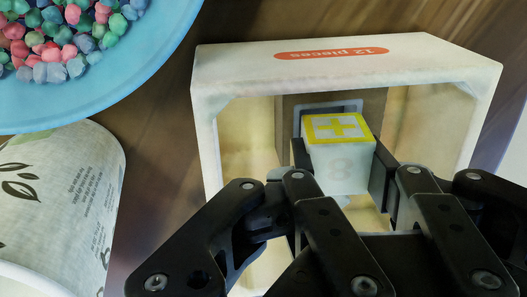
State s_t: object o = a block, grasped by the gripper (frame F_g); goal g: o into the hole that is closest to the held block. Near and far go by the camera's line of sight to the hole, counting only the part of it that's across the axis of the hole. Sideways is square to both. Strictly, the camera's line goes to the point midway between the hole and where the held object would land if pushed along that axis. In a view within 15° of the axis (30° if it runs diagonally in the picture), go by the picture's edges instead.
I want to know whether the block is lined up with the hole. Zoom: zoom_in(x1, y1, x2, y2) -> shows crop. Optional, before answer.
zoom_in(260, 50, 390, 180)
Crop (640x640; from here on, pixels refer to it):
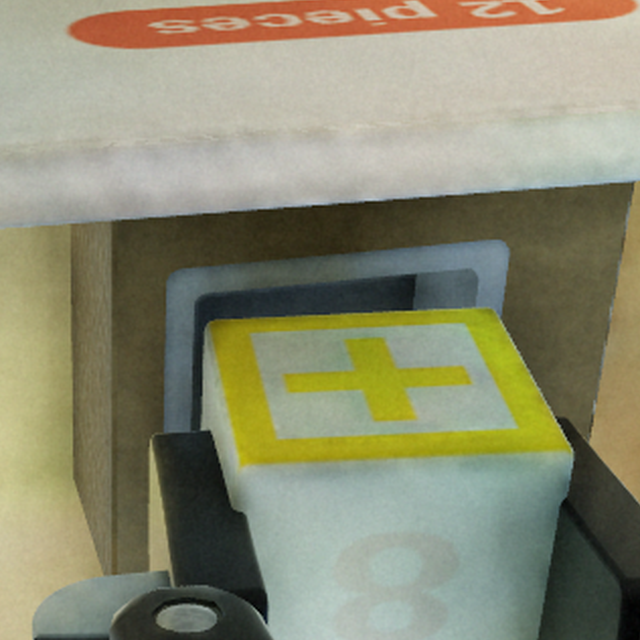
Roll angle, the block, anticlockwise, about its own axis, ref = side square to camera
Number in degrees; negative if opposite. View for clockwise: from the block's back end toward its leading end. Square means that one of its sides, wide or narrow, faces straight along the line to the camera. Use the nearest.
-19
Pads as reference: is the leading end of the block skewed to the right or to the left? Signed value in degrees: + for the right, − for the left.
0
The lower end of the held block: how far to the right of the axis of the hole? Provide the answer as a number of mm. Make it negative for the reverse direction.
-0.4
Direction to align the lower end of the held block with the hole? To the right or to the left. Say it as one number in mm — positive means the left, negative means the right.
-0.4
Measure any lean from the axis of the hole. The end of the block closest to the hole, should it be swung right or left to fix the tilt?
It should be swung left.
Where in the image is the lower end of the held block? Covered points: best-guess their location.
(339, 435)
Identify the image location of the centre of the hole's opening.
(328, 410)
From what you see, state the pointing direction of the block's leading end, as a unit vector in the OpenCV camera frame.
[-0.01, -0.54, 0.84]
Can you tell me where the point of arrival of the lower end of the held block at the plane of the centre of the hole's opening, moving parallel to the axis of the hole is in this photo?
(325, 411)
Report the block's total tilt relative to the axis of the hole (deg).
7°
